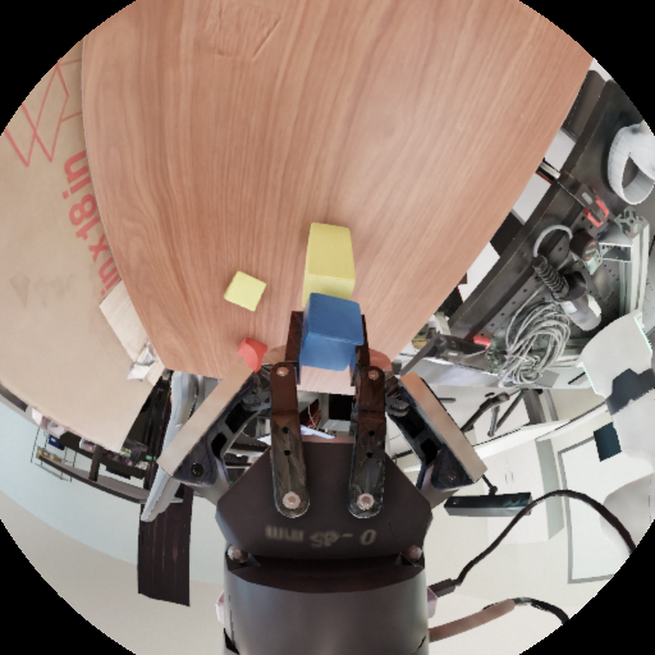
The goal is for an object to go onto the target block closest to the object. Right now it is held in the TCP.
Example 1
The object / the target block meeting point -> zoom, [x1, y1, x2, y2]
[270, 260, 410, 400]
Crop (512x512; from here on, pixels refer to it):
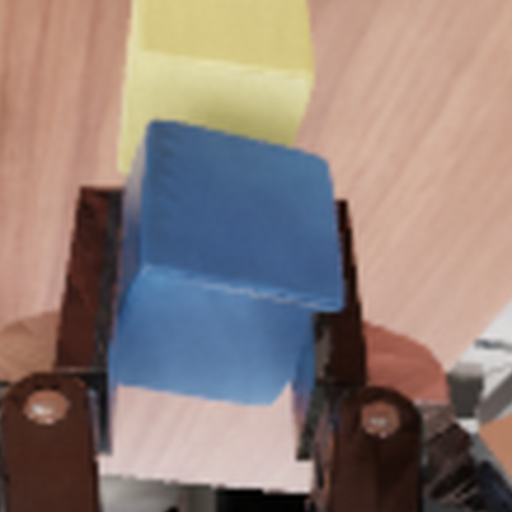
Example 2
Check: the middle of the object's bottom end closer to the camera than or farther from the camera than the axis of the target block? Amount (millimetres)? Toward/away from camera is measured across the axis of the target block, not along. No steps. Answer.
7 mm farther
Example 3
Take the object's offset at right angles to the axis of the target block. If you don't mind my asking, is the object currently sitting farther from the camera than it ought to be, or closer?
farther
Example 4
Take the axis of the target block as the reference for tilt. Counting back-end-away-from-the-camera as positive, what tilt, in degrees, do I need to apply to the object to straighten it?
3 degrees
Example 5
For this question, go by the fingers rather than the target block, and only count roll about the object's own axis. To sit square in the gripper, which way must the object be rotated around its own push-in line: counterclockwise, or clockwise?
It must be rotated counterclockwise, by 14 degrees.
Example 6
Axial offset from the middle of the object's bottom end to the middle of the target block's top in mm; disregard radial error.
8 mm
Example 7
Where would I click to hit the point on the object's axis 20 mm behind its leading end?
(213,290)
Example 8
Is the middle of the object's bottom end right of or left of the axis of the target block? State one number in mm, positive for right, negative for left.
0
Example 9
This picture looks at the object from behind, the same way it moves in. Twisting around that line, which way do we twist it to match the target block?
Counterclockwise.
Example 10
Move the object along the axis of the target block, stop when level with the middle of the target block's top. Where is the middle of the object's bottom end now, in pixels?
(213,160)
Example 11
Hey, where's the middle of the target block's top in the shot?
(211,131)
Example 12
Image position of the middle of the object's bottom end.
(213,195)
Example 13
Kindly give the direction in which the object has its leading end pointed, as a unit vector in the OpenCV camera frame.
[0.00, -0.76, 0.65]
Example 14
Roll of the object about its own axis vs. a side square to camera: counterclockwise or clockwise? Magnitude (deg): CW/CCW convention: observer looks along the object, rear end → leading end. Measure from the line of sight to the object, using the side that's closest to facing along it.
18° clockwise
